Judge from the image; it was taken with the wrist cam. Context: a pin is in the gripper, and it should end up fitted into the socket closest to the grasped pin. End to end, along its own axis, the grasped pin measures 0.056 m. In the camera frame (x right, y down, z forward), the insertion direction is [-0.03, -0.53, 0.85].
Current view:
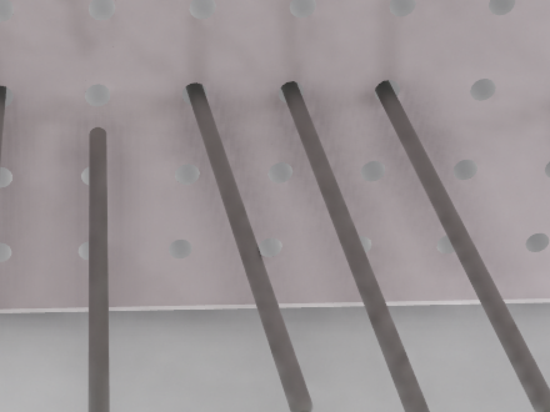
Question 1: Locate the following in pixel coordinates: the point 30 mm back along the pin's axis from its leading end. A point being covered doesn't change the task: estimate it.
(98, 370)

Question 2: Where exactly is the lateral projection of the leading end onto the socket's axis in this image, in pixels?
(102, 130)

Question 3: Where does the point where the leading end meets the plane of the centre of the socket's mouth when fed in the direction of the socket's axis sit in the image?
(93, 95)

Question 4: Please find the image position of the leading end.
(97, 130)

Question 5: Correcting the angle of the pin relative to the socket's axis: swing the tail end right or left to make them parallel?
right

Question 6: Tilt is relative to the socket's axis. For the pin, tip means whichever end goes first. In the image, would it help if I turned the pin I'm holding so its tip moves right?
No

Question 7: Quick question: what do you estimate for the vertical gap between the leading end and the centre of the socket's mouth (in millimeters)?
6.9 mm

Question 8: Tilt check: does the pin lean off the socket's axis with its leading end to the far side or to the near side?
near side

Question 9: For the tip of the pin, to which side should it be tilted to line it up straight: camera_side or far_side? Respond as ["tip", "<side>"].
["tip", "far_side"]

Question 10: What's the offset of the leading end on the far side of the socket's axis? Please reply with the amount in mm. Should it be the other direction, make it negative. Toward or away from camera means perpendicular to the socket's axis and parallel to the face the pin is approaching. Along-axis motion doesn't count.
-0.1

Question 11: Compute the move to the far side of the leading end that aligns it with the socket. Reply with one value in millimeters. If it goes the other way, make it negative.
0.1

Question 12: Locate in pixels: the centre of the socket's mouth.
(97, 95)

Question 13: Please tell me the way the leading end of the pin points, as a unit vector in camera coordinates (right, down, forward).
[0.03, -0.66, 0.76]

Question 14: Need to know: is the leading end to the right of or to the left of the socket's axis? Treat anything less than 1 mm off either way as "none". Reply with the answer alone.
none
